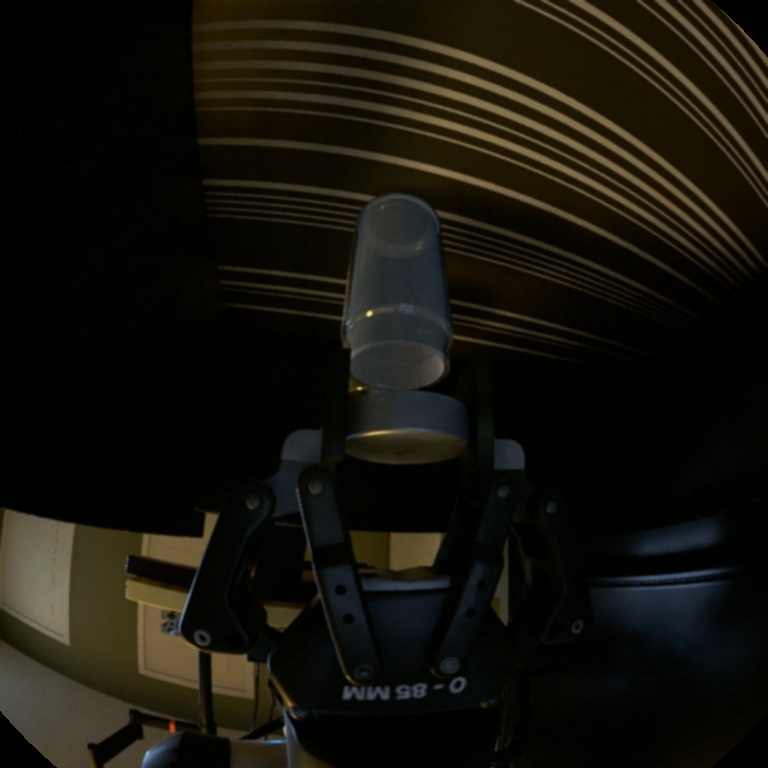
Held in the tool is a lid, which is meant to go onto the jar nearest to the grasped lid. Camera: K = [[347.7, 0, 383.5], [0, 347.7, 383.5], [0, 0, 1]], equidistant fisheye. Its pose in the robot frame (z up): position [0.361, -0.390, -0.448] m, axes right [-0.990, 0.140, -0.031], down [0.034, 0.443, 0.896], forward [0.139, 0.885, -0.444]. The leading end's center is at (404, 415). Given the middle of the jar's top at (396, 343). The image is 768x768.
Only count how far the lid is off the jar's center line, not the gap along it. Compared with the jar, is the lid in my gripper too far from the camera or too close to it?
It's too far from the camera.

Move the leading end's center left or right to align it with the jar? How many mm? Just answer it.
3.2 mm left

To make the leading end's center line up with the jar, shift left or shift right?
Left

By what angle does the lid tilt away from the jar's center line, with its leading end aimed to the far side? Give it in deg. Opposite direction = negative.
-1

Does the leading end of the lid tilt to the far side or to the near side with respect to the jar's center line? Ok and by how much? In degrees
1° to the near side

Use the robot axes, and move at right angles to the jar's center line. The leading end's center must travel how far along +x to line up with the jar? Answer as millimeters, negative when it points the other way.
+2.9

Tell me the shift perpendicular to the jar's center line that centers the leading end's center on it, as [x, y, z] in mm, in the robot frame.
[2.9, -3.6, 0.0]

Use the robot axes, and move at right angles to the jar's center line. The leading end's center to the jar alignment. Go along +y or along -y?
-y

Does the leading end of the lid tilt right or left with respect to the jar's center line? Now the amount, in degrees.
0°

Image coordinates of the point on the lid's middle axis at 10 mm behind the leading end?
(404, 442)

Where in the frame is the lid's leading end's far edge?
(404, 433)

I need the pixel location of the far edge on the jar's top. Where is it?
(397, 369)

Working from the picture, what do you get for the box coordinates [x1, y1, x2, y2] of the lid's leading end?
[342, 390, 467, 433]

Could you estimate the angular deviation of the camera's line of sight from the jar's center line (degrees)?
57

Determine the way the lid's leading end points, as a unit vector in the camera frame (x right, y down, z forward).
[0.03, -0.91, 0.42]

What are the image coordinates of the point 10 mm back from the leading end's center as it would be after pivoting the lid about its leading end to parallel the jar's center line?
(404, 442)

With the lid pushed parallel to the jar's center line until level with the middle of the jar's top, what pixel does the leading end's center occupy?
(405, 348)

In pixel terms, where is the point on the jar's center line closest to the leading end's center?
(395, 411)
